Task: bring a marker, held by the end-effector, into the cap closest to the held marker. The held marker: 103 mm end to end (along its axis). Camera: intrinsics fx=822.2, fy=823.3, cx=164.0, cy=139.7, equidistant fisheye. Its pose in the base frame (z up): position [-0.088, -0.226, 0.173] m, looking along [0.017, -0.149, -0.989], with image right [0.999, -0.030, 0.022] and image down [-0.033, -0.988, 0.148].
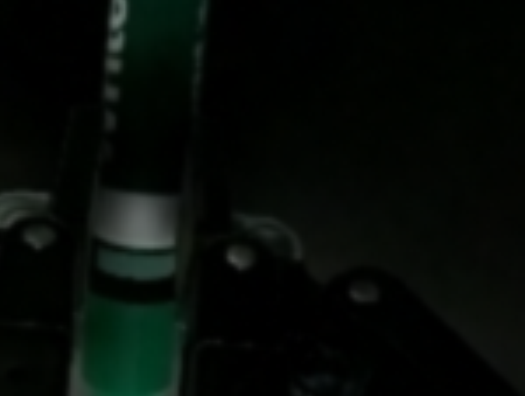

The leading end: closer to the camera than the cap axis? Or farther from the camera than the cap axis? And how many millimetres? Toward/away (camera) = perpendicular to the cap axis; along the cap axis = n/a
Hard to tell from this view: probably between 7 mm closer and 3 mm farther. A closer look or another angle would help.
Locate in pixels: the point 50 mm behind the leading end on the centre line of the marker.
(156, 39)
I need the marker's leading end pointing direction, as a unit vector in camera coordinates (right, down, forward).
[-0.10, 0.98, 0.14]
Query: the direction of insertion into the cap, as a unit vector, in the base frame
[-0.12, -0.99, 0.00]
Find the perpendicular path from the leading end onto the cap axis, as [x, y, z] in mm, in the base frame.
[0.3, 0.0, -0.9]
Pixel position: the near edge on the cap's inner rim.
(133, 301)
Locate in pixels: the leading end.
(133, 283)
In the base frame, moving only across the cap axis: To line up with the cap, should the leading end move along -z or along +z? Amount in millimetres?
Unclear from this view: probably between 3 mm -z and 7 mm +z. A closer look or another angle would help.
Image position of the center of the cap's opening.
(134, 287)
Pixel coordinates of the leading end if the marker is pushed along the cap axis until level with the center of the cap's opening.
(132, 288)
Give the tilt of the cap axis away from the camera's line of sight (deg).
71°
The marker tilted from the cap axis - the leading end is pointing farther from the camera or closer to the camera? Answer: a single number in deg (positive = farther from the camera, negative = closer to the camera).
0
